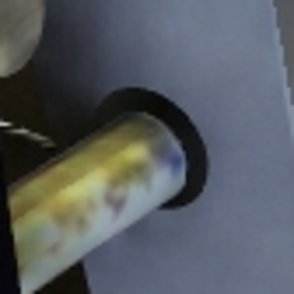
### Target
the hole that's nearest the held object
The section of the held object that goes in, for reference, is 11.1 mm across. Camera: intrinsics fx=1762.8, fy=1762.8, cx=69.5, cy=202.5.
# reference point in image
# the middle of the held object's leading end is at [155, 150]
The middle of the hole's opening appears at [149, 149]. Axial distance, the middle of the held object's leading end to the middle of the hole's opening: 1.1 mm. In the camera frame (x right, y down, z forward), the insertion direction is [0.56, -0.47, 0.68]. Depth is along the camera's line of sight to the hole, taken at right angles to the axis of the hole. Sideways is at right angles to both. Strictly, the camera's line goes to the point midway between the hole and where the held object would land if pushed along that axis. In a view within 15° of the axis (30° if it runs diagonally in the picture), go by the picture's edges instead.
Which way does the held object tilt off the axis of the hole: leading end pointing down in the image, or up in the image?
down

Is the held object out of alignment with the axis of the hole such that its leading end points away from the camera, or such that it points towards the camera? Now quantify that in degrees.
8° towards

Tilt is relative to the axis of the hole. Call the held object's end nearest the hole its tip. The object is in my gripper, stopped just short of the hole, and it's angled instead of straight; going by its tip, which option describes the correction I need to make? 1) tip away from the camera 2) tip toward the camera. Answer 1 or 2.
1

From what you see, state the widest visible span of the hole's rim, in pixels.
137

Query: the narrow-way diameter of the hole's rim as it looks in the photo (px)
99

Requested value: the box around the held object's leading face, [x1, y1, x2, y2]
[119, 106, 191, 193]

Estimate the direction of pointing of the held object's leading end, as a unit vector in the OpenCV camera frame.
[0.69, -0.45, 0.57]

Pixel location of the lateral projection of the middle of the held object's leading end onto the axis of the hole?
[144, 153]

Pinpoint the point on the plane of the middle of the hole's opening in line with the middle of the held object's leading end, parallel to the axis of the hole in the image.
[160, 146]
